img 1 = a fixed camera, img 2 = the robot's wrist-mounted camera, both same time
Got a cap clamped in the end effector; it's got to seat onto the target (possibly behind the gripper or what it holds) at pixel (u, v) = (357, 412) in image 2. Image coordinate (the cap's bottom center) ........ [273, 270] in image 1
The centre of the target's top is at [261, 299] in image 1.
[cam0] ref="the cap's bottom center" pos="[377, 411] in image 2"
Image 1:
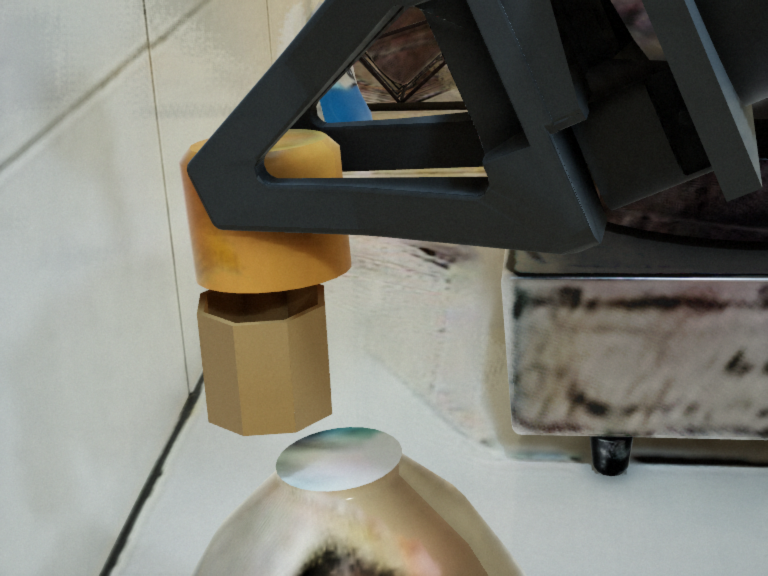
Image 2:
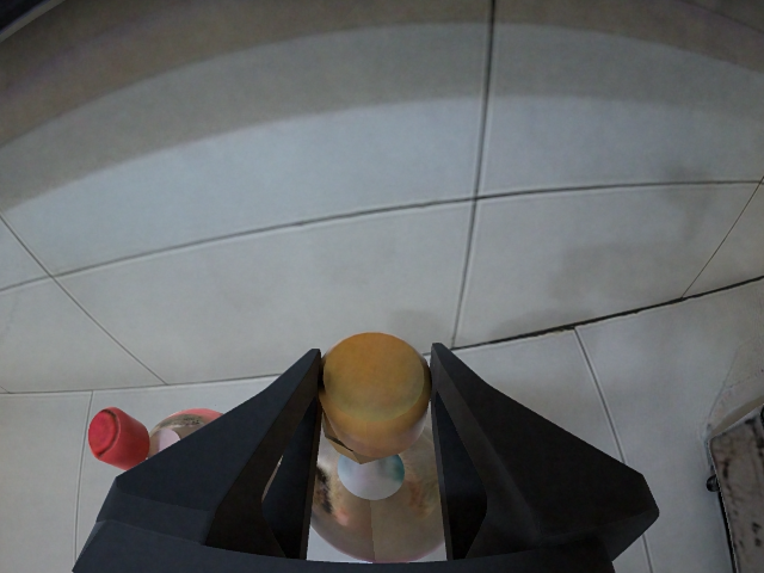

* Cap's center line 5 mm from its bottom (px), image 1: [271, 248]
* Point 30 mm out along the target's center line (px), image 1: [249, 162]
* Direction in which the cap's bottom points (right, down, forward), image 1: [0.07, 0.96, 0.28]
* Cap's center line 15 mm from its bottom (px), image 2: [378, 394]
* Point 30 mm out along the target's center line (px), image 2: [343, 380]
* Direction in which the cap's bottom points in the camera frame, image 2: [-0.03, 0.64, 0.77]
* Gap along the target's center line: 3 mm
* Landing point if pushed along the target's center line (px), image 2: [378, 414]
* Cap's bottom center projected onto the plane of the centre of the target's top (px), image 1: [275, 285]

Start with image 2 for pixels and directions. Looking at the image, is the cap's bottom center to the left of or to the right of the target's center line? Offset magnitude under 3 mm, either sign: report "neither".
Right

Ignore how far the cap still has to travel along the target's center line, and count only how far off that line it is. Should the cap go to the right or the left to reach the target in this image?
The left

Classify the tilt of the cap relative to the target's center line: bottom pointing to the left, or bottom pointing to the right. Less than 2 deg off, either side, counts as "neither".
Left

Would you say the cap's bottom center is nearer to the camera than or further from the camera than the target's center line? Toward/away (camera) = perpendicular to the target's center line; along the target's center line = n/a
Nearer
